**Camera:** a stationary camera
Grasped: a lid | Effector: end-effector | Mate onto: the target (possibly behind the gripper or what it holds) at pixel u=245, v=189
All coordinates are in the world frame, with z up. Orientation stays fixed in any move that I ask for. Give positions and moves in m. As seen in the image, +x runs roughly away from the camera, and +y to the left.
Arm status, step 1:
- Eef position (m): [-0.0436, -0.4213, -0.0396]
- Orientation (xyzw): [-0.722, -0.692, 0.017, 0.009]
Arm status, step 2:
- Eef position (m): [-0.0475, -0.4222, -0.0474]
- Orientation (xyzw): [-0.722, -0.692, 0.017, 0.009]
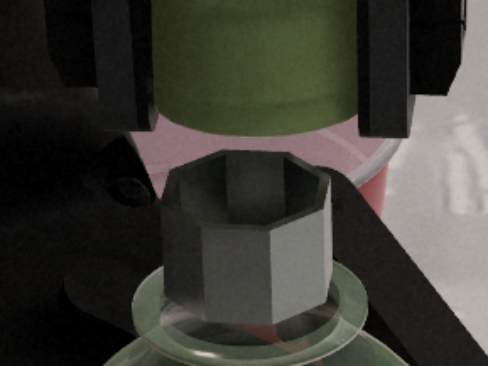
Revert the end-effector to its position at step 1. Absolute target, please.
[-0.0436, -0.4213, -0.0396]
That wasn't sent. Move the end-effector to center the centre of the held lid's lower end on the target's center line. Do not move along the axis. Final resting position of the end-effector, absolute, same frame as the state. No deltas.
[-0.0535, -0.4202, -0.0474]
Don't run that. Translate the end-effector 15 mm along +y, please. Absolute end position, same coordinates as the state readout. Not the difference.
[-0.0475, -0.4072, -0.0474]
